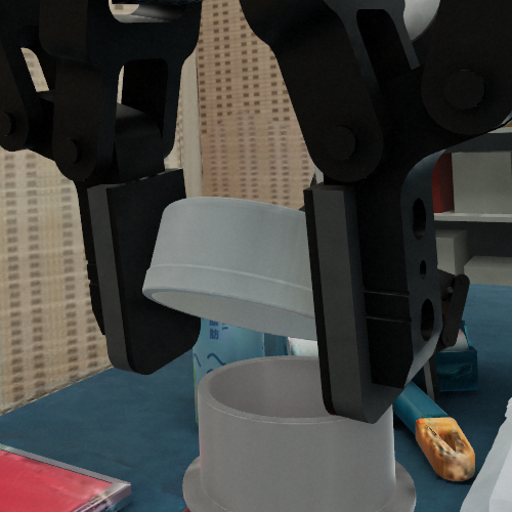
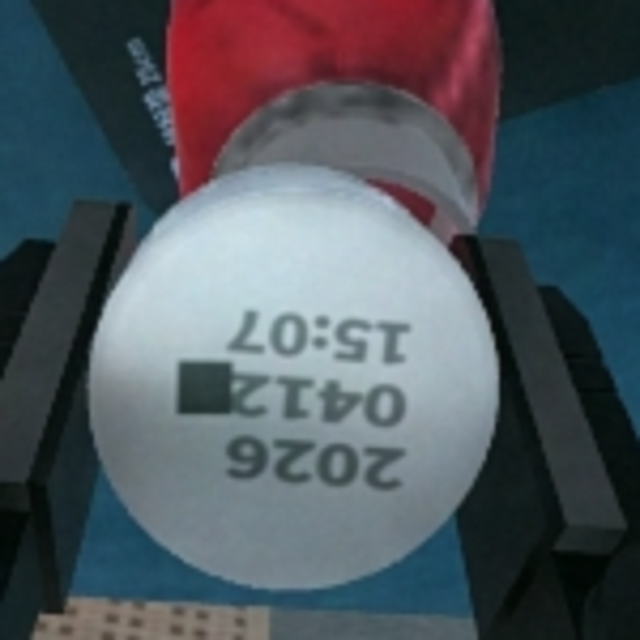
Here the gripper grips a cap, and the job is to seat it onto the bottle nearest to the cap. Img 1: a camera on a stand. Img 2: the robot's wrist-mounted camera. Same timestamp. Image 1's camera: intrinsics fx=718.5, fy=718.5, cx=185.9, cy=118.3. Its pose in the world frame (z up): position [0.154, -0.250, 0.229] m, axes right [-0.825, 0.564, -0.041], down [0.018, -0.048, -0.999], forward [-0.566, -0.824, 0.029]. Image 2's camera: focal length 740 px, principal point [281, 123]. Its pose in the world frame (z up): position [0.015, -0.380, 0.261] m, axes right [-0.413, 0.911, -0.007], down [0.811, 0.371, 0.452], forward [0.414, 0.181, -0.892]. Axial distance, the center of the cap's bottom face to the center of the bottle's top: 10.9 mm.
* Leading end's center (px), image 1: [248, 317]
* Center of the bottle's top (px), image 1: [292, 384]
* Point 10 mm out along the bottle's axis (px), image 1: [290, 327]
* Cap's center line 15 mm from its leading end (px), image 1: [262, 238]
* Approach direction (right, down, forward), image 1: [0.04, 1.00, -0.03]
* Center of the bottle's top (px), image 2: [352, 278]
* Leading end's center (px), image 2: [287, 335]
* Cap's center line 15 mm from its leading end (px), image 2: [295, 386]
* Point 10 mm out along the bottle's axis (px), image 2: [359, 332]
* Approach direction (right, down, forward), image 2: [0.01, -0.45, 0.89]
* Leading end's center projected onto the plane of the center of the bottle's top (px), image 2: [287, 276]
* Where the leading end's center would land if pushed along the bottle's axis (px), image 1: [250, 377]

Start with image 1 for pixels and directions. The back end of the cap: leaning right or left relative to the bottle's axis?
Right

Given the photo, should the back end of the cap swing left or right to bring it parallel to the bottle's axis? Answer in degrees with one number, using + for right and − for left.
-13

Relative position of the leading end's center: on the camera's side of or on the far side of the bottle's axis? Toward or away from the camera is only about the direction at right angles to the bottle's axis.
Far side

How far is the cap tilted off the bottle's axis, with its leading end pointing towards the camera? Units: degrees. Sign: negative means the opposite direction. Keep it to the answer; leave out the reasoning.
+21

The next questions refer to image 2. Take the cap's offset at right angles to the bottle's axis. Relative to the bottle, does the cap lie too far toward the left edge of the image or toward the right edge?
It lies too far toward the left edge.
